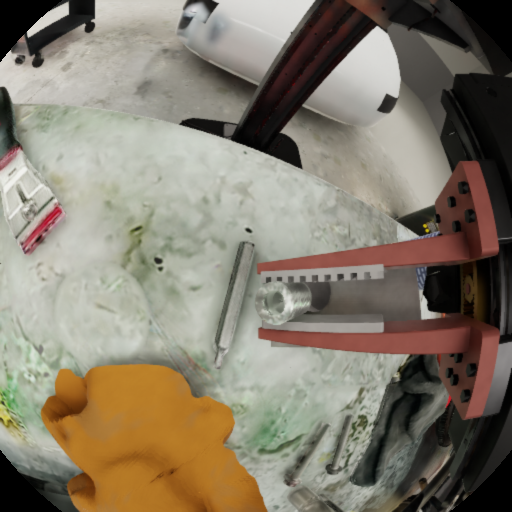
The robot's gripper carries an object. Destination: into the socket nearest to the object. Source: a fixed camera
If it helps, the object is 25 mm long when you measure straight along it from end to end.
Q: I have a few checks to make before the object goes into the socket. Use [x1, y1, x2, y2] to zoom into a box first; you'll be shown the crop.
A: [230, 230, 340, 340]
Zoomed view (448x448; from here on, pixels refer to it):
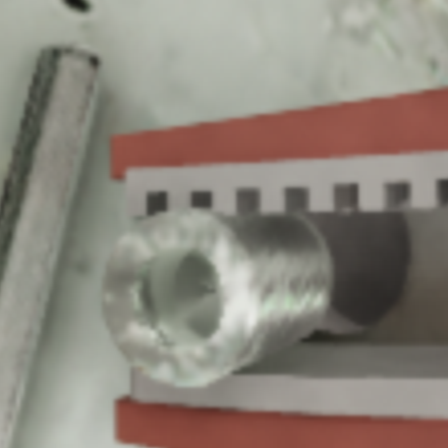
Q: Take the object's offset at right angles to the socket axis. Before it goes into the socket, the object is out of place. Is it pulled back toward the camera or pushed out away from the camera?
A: Pushed out
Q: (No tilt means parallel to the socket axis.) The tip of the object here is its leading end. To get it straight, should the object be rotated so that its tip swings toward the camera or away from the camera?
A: Toward the camera
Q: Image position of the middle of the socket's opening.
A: (340, 251)
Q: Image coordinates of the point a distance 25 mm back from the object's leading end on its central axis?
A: (179, 299)
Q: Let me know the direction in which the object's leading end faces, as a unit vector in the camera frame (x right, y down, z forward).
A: [0.46, 0.11, 0.88]
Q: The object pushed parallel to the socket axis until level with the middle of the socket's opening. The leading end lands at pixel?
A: (318, 279)
